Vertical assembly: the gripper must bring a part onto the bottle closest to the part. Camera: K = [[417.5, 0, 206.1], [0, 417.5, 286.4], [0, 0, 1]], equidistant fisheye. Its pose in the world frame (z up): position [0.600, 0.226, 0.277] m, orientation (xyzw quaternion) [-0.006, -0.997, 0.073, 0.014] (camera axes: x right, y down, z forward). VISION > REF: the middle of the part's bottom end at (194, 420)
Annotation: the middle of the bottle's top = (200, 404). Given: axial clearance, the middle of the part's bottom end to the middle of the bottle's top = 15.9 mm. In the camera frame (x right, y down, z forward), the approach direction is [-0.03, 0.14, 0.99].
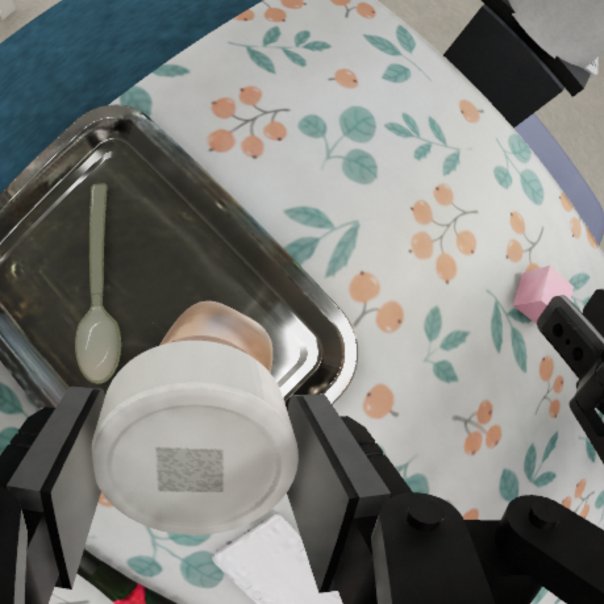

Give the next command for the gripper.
Swing the part's tail end 27 deg up in the image, pivoting on its leading end. Shift the part 1.7 mm right and 1.6 mm up in the image. Then slide it straight on.
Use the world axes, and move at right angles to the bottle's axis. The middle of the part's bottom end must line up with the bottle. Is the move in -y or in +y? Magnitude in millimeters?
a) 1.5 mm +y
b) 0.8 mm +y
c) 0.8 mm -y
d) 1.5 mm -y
d
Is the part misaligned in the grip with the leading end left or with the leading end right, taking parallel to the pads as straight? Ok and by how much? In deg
0 deg
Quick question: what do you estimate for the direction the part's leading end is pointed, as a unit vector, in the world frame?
[0.00, -0.45, -0.89]
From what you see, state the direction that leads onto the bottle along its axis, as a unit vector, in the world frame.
[0.00, 0.00, -1.00]
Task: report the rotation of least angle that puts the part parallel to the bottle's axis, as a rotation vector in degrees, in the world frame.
[27, 0, 0]
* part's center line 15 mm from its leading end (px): (194, 465)
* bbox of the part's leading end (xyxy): [103, 339, 284, 483]
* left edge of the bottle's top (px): (130, 403)
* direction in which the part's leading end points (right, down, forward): [-0.03, -0.32, 0.95]
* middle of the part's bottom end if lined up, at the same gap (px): (201, 414)
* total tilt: 27 deg
